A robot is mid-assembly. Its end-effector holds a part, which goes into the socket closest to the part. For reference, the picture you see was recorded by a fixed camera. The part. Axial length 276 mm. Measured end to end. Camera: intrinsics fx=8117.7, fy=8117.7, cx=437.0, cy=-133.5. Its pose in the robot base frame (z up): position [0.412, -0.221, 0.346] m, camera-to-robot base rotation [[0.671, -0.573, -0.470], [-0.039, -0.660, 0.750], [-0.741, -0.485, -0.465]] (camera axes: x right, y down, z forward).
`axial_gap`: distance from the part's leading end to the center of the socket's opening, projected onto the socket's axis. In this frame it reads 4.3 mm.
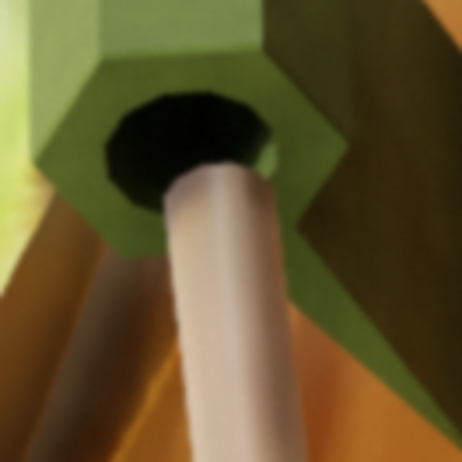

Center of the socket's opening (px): (191, 155)
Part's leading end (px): (219, 198)
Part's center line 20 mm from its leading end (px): (239, 383)
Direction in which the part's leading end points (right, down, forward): [-0.10, -0.70, 0.71]
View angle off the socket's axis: 43°
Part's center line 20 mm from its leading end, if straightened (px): (224, 374)
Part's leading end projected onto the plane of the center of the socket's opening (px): (218, 161)
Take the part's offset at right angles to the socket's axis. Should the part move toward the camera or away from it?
toward
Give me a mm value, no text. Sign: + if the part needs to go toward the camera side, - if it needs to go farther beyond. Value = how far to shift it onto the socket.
0.7
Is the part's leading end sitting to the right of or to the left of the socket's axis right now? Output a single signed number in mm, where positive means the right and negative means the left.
2.2
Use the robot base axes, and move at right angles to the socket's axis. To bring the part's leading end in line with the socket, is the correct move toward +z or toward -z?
+z
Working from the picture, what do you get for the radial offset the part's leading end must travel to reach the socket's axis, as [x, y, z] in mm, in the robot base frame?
[-0.9, 0.0, 2.1]
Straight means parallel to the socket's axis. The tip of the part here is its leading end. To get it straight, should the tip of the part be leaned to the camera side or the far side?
Lean it 3° to the far side.
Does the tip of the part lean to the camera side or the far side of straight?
It leans to the camera side, by 3°.
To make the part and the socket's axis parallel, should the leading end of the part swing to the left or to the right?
Right
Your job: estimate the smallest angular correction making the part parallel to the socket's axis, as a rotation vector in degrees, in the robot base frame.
[-5, 0, 0]
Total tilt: 5°
